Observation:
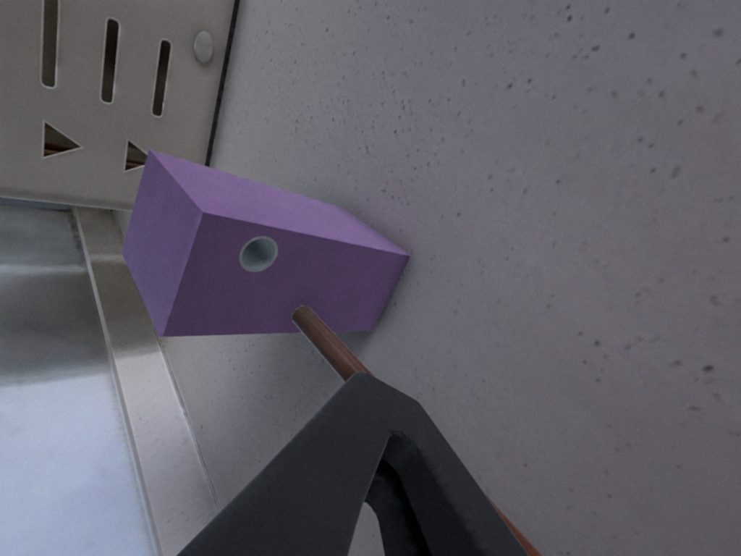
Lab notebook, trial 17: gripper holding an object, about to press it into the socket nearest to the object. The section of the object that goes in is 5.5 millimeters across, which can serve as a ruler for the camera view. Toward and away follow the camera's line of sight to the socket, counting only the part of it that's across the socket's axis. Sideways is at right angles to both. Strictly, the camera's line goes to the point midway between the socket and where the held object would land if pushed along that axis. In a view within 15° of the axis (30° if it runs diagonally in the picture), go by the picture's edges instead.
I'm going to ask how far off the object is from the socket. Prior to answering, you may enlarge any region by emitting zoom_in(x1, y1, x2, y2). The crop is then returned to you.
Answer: zoom_in(190, 210, 360, 380)
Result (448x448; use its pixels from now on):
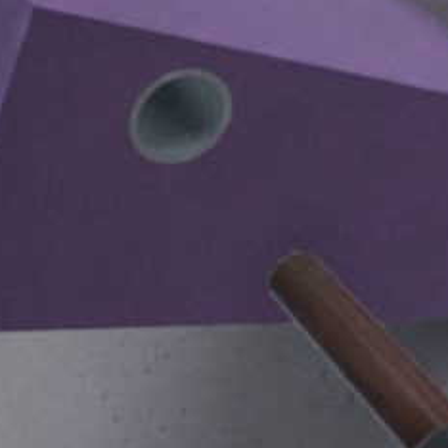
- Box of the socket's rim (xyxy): [137, 75, 224, 156]
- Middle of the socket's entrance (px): [182, 117]
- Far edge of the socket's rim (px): [205, 143]
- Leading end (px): [287, 267]
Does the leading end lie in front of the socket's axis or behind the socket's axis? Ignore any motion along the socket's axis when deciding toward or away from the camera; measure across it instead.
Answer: Behind
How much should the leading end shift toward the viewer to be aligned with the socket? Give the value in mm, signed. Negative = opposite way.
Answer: +2.2
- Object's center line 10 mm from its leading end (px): [361, 349]
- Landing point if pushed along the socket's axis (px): [177, 144]
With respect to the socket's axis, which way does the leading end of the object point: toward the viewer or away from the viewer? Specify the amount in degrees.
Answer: Toward, 14 degrees
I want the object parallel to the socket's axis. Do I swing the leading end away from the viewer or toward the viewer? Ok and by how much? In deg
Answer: Away, 14 degrees
